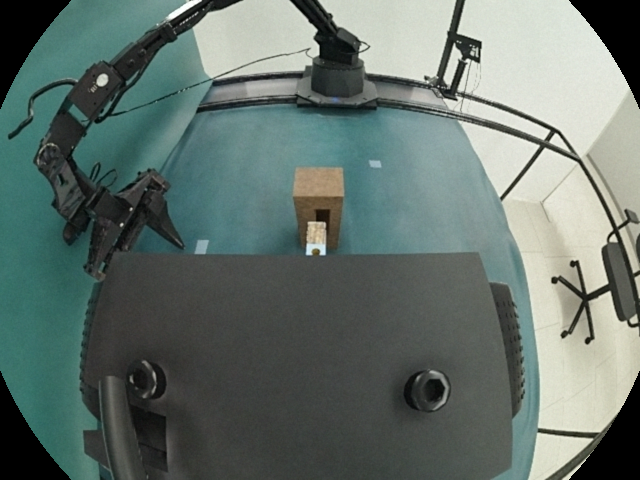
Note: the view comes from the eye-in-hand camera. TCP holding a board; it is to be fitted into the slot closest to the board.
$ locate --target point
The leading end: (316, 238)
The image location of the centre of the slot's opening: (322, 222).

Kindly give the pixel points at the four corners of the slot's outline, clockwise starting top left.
(313, 209), (330, 209), (329, 234), (315, 234)
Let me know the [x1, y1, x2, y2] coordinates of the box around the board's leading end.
[308, 222, 325, 252]
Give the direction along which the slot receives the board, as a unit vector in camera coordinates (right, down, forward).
[0.02, -0.88, 0.47]
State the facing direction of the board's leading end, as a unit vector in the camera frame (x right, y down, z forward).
[0.02, -0.80, 0.60]
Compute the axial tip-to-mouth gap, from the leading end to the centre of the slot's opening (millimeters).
25 mm
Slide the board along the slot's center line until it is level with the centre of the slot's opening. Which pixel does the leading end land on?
(317, 218)
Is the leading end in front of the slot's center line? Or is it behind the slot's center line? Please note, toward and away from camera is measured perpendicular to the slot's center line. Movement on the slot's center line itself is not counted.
in front
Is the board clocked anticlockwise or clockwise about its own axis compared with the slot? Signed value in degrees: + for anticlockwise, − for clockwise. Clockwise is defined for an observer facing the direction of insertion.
-1
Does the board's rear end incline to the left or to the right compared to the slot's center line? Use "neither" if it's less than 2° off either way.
neither
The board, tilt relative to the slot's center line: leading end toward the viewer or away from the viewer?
away
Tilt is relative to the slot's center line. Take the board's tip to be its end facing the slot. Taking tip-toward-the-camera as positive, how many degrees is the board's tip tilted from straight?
-9 degrees
